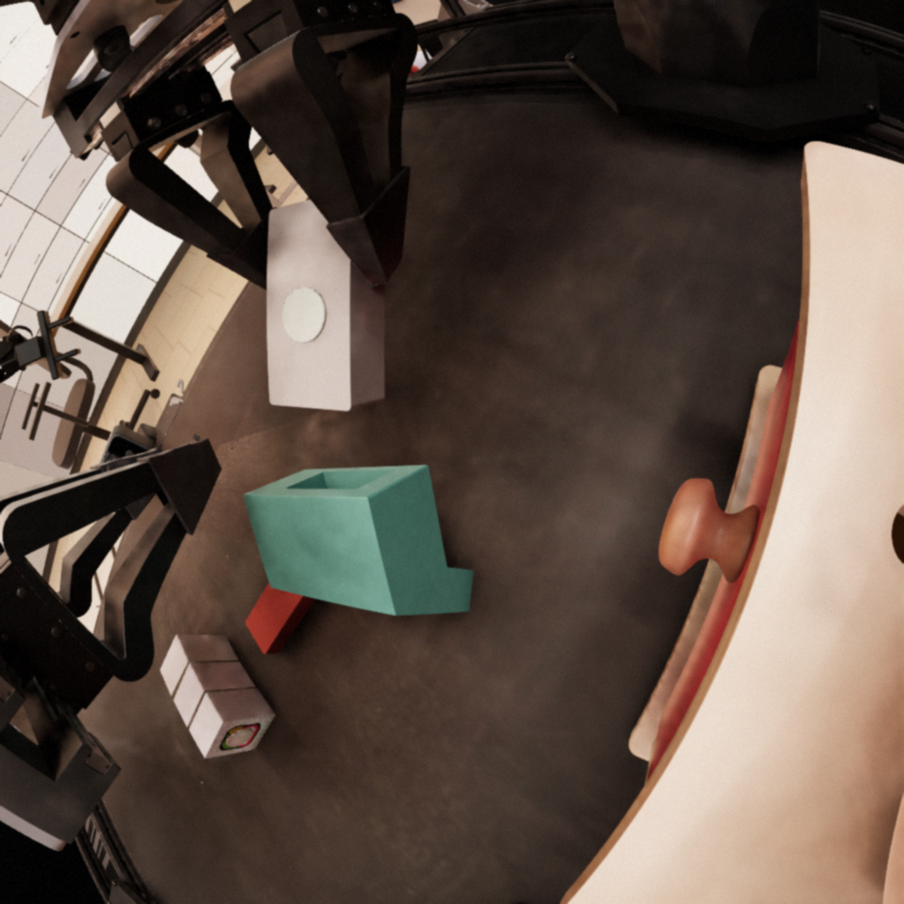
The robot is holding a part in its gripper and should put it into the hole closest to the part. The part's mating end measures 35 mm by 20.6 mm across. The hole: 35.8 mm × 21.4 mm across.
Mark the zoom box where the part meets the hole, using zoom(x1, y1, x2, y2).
zoom(190, 190, 600, 600)
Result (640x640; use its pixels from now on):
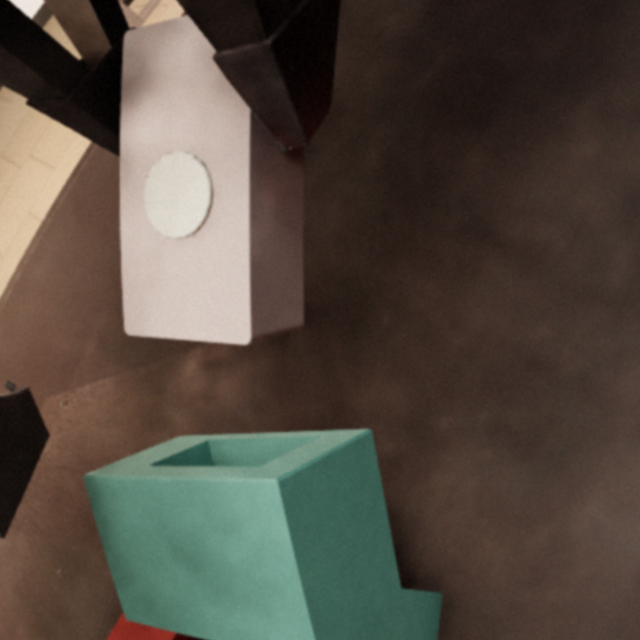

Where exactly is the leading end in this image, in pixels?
[212, 332]

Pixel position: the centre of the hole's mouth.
[231, 451]

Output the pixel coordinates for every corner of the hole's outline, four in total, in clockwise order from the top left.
[147, 465], [208, 439], [320, 436], [260, 466]

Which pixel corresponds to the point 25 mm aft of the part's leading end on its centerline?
[210, 218]

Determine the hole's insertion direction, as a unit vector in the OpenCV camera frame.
[0.16, 0.97, 0.20]

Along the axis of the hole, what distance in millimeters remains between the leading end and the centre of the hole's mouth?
27.2 mm

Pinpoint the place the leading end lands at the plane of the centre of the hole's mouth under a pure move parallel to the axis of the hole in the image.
[237, 451]

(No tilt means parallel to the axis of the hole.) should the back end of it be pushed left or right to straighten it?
left

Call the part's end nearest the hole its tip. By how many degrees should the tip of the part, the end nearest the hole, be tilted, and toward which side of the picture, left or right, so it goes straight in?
9° to the right

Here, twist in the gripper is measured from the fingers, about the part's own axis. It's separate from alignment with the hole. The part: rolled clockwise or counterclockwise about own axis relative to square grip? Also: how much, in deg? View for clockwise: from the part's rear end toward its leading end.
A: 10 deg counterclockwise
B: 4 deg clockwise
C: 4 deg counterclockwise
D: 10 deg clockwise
C

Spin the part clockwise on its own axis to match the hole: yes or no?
Yes

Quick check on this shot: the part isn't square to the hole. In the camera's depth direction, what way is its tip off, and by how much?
Away from the camera, 7°

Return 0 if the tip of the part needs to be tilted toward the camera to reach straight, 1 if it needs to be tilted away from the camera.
0
